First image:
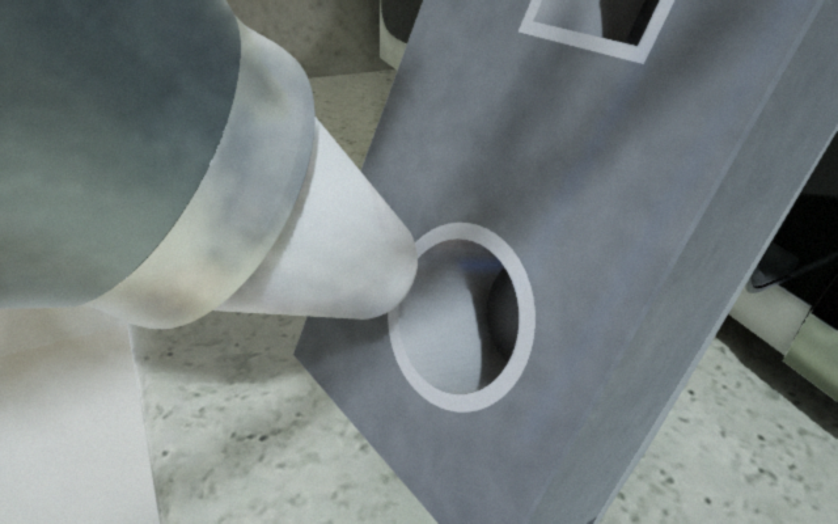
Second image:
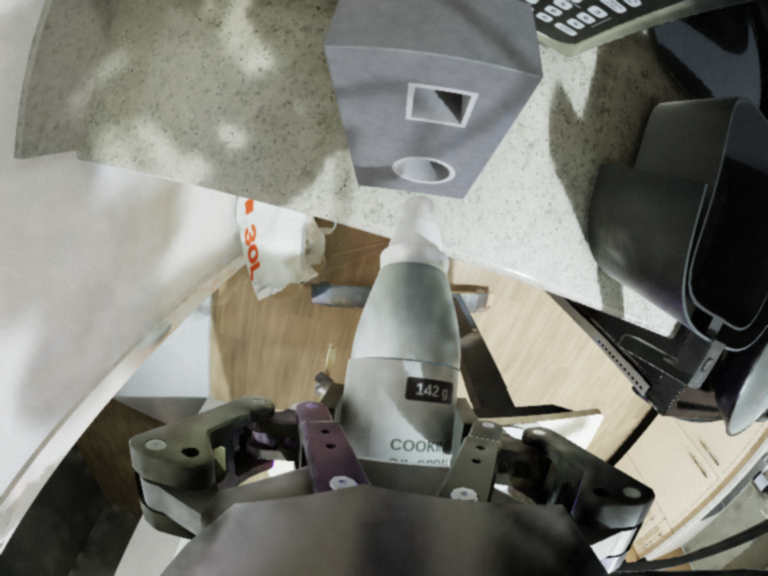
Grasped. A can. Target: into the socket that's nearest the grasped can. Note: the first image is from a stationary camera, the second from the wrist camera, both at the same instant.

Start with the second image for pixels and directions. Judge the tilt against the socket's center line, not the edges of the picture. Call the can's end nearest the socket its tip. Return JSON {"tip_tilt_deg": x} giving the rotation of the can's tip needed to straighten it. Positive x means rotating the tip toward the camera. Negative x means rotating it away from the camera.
{"tip_tilt_deg": 17}

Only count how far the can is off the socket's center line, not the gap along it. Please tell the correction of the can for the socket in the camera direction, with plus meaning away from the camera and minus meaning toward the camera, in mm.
+9 mm
